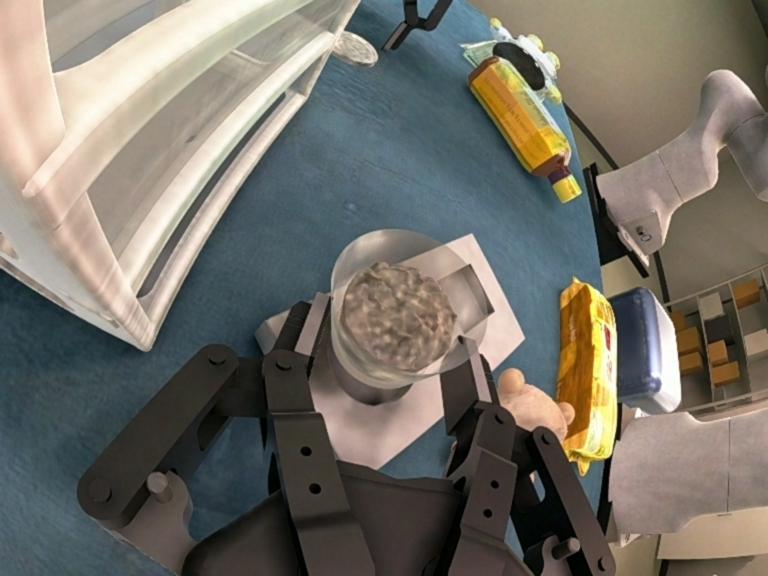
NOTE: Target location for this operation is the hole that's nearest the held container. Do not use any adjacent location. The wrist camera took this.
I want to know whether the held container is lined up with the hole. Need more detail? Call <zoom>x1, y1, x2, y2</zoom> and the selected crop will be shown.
<zoom>250, 220, 500, 470</zoom>
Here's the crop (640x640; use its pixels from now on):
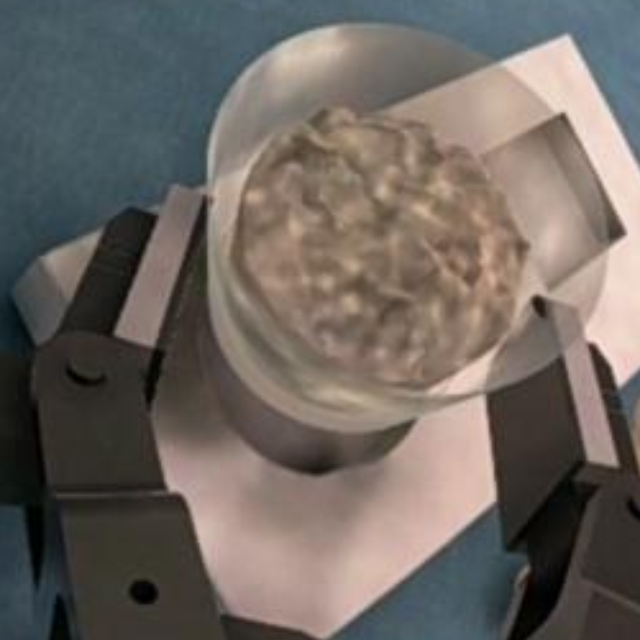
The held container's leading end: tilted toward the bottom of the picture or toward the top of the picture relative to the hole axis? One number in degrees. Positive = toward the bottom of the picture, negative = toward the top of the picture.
15
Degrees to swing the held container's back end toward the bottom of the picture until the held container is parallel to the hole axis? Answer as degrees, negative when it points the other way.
15
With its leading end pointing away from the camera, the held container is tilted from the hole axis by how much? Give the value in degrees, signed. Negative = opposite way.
8
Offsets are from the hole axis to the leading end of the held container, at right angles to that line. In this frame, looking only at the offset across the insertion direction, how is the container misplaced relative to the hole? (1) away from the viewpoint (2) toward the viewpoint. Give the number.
2
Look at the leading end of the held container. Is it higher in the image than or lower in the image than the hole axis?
Higher
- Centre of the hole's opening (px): (323, 341)
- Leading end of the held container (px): (340, 304)
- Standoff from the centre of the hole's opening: 12.9 mm
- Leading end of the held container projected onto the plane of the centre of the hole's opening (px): (306, 317)
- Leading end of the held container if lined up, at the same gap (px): (359, 330)
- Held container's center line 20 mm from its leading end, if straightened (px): (404, 279)
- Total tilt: 18°
